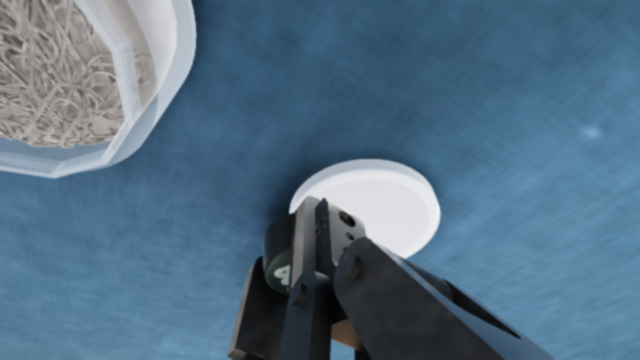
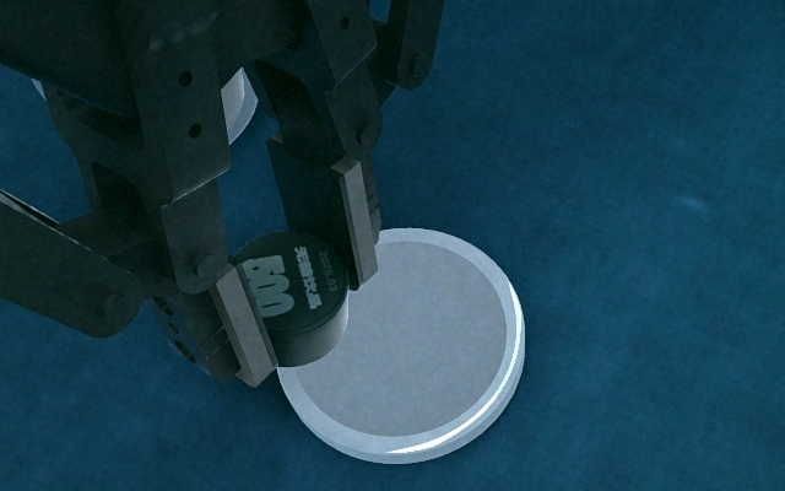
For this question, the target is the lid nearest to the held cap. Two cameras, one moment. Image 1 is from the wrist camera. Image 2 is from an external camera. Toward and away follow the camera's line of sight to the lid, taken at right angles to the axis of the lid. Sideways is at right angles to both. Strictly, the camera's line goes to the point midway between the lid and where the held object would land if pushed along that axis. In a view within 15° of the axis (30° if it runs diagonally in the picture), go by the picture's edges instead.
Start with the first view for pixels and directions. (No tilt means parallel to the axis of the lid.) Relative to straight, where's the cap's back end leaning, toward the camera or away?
It's leaning toward the camera.
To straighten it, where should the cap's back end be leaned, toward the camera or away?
It should be leaned away from the camera.
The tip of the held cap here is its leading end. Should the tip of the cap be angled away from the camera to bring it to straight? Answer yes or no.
no
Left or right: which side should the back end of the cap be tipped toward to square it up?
Left
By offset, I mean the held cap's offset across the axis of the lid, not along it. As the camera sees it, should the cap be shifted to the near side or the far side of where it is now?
the far side
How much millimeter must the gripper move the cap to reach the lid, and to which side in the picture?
25 mm to the right
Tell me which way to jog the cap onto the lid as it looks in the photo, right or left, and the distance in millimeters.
Right, 25 millimeters
